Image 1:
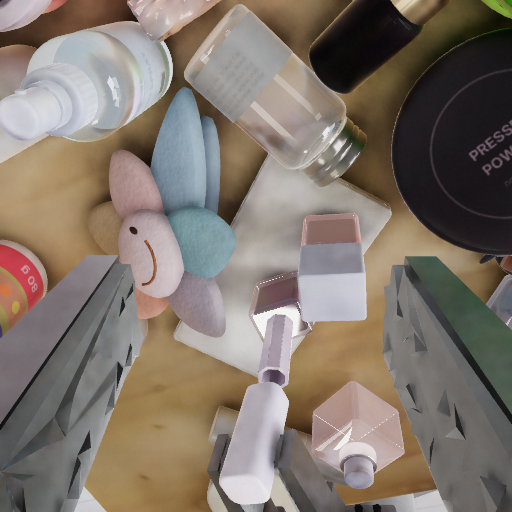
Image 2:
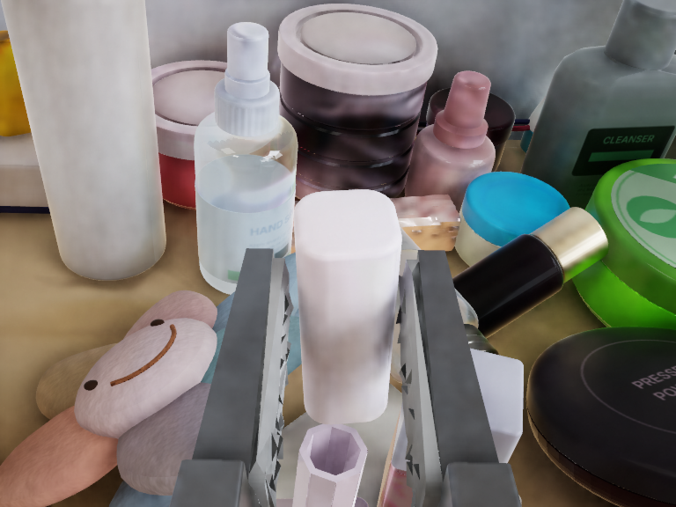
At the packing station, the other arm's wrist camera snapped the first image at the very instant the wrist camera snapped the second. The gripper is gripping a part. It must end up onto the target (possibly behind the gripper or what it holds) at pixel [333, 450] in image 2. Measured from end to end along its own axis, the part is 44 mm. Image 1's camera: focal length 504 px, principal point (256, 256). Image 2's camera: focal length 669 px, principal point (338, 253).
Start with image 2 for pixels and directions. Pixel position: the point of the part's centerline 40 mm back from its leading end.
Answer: (346, 236)

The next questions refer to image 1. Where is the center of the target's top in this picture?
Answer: (273, 378)

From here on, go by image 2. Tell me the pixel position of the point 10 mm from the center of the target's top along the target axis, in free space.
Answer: (338, 422)

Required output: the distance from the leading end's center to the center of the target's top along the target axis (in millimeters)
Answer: 15 mm

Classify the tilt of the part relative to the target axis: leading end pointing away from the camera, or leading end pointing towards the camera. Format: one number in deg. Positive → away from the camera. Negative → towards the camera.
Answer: 2

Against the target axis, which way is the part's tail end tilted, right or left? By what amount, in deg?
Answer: left, 6°

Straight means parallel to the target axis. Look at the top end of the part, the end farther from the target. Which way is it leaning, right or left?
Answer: Left

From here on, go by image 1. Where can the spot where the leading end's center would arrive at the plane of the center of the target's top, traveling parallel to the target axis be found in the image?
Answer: (271, 371)

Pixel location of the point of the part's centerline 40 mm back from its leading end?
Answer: (245, 482)

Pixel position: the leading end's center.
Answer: (267, 396)

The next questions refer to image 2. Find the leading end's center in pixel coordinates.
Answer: (344, 389)

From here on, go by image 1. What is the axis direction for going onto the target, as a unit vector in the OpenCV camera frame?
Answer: [0.12, -0.48, 0.87]

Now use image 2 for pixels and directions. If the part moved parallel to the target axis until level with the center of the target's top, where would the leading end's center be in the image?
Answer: (336, 433)

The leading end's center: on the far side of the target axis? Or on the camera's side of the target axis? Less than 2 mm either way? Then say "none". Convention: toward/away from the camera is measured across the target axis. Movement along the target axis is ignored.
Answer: far side

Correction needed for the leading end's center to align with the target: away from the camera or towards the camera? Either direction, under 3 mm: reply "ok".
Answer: towards

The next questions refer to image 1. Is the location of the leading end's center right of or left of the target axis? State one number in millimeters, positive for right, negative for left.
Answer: -1

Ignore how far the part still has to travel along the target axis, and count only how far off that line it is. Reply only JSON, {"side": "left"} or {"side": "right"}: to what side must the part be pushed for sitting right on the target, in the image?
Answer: {"side": "right"}

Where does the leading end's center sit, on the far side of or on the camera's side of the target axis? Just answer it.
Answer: camera's side

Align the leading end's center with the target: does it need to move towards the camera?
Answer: no

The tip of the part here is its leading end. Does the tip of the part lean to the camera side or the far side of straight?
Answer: It leans to the camera side, by 3°.
